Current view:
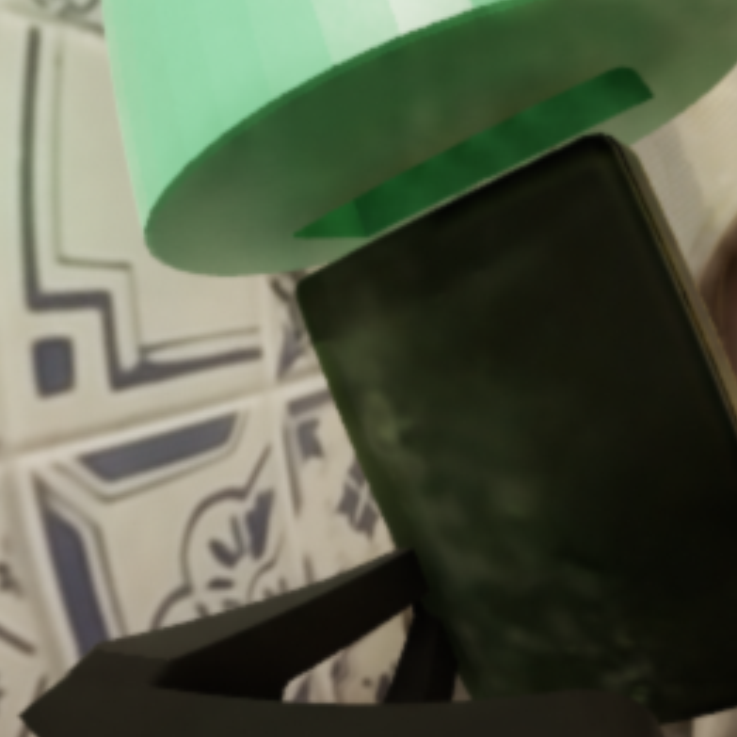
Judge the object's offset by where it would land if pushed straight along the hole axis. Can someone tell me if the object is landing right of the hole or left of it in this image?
It's landing left of it.
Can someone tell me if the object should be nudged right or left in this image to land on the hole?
It should be nudged right.
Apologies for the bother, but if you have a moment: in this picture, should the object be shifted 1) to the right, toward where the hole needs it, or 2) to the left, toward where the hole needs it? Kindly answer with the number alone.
1
